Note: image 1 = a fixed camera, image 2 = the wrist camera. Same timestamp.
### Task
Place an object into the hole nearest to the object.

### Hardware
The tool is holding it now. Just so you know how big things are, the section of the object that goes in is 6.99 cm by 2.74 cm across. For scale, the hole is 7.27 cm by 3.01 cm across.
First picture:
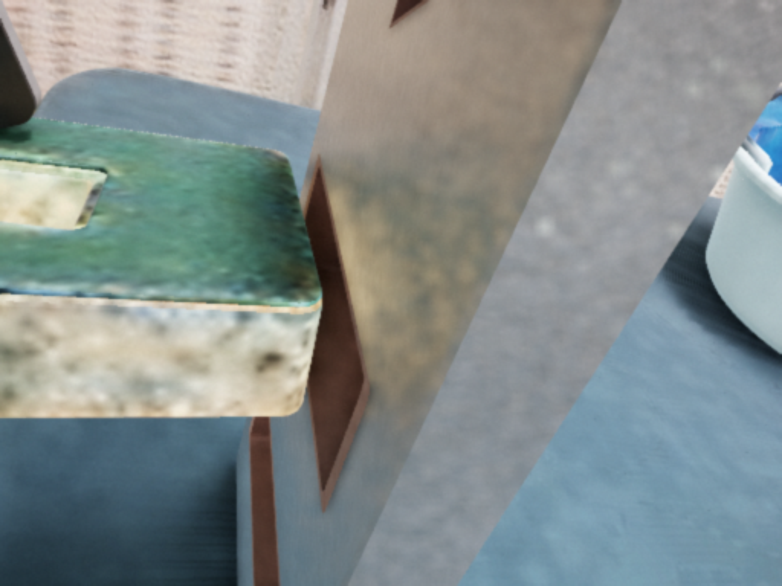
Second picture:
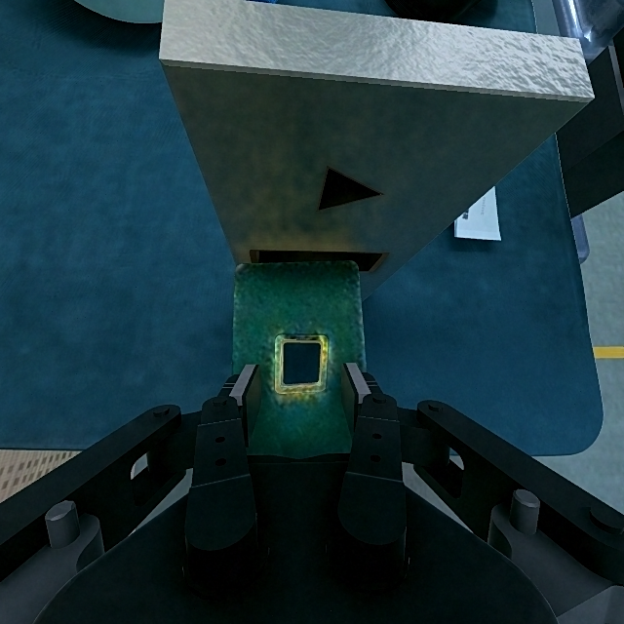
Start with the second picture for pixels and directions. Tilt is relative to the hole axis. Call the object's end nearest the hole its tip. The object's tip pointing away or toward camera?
toward
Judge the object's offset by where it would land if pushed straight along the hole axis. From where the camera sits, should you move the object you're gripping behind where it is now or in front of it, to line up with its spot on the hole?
Behind
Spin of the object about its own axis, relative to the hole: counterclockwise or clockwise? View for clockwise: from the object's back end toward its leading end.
counterclockwise
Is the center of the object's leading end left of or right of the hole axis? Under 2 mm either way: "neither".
left
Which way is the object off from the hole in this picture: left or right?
left
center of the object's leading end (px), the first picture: [297, 267]
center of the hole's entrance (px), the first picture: [320, 307]
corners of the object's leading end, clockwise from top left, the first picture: [292, 153], [327, 299], [304, 415], [277, 246]
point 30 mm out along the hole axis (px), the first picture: [173, 291]
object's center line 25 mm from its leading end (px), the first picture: [181, 258]
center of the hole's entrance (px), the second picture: [317, 262]
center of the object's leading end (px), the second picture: [297, 268]
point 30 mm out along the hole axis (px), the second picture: [319, 310]
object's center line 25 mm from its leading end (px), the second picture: [298, 309]
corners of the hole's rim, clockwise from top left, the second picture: [255, 250], [383, 253], [368, 271], [258, 269]
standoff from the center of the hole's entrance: 4.2 mm
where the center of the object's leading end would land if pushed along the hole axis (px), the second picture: [297, 261]
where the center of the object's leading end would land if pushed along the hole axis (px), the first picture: [315, 269]
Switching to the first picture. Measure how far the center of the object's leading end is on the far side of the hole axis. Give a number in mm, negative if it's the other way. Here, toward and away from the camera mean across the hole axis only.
9.3
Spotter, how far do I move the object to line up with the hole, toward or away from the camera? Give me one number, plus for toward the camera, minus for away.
+9.3 mm
